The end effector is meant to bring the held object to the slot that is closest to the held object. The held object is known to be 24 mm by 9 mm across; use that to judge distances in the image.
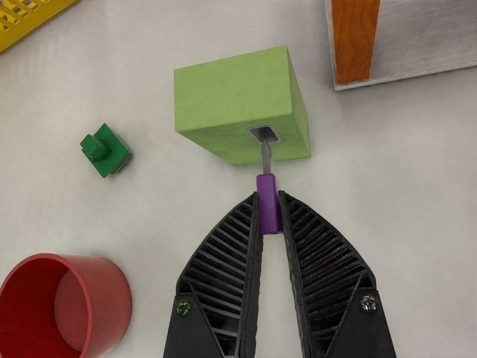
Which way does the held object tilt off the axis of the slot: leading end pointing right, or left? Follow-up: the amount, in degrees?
0 degrees
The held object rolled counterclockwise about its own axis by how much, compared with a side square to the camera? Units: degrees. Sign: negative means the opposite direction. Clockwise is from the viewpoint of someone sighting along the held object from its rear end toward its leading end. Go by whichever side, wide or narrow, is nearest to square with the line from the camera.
8
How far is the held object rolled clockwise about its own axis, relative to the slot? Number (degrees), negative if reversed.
3
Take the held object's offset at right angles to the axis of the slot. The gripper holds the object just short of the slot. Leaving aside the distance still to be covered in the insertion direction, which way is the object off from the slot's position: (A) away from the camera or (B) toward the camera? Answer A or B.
A
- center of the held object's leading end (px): [266, 141]
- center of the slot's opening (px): [265, 135]
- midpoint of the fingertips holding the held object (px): [271, 212]
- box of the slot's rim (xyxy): [248, 126, 279, 143]
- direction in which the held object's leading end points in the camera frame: [-0.06, -0.98, 0.17]
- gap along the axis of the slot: 1.6 mm
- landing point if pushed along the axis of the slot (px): [265, 138]
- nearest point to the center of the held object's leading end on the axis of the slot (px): [265, 138]
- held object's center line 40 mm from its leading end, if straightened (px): [271, 223]
